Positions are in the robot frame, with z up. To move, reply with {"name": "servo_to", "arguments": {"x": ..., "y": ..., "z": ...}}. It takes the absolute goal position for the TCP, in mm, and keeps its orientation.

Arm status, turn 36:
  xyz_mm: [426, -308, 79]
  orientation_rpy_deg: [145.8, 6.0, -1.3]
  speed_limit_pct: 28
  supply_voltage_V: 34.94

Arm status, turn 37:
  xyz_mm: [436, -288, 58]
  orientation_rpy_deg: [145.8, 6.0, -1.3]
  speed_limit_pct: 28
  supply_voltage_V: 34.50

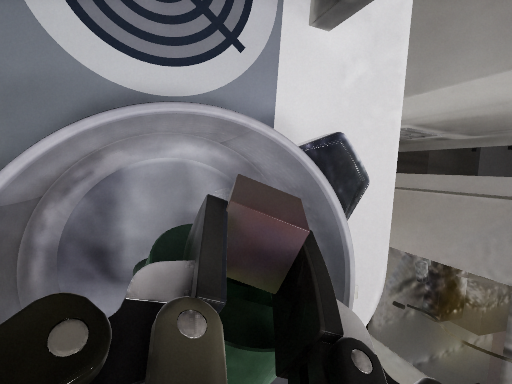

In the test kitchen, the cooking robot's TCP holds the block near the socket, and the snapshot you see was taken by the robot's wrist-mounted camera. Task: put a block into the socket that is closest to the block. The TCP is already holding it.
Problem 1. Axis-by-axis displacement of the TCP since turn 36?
[10, 20, -21]
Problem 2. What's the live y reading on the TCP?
-288
